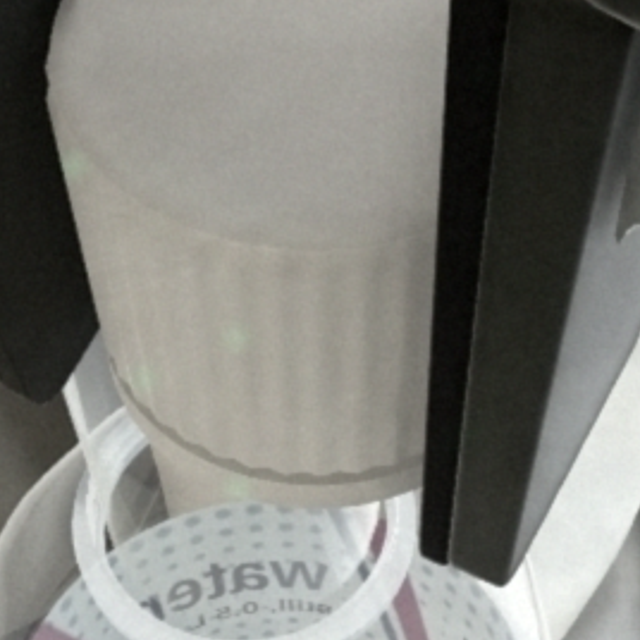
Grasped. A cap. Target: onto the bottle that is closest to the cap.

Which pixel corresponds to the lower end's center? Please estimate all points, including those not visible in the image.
(318, 328)
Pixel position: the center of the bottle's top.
(225, 363)
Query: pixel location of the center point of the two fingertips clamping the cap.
(307, 354)
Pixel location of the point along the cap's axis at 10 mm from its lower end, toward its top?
(316, 187)
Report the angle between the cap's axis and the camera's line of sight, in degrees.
45
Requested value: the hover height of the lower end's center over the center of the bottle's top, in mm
3.7
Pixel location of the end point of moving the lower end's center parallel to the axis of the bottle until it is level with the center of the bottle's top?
(319, 371)
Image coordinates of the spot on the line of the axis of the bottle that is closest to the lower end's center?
(220, 320)
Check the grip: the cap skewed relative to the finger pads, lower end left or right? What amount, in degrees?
0 degrees
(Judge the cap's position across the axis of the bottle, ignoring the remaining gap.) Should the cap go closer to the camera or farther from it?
Farther
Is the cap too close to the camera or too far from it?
Too close
